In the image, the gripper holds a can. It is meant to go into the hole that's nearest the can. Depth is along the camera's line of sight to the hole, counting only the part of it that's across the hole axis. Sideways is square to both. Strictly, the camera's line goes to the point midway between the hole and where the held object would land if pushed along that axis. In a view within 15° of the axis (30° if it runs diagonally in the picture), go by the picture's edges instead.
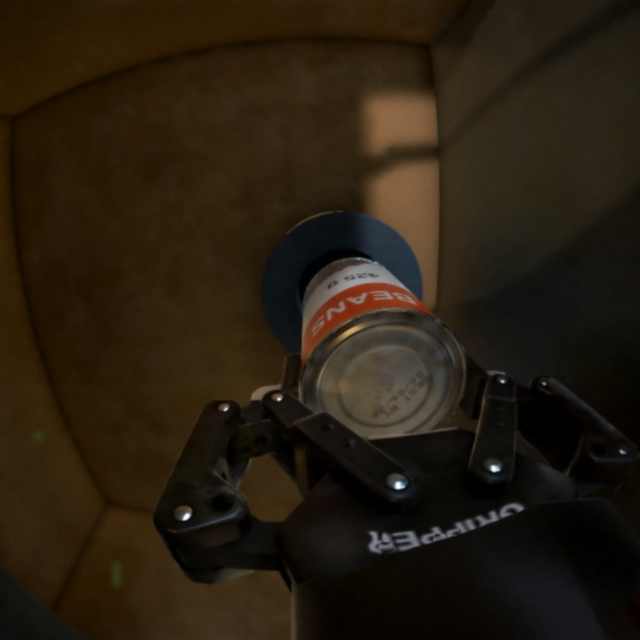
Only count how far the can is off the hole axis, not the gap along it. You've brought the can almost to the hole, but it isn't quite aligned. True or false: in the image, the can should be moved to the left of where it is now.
True
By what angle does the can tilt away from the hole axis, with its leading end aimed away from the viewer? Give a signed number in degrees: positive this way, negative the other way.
-1
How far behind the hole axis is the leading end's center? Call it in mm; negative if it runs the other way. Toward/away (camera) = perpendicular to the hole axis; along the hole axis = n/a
4
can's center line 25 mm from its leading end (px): [359, 320]
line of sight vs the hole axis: 16°
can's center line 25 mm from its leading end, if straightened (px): [359, 319]
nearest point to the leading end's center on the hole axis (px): [347, 305]
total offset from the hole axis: 5 mm
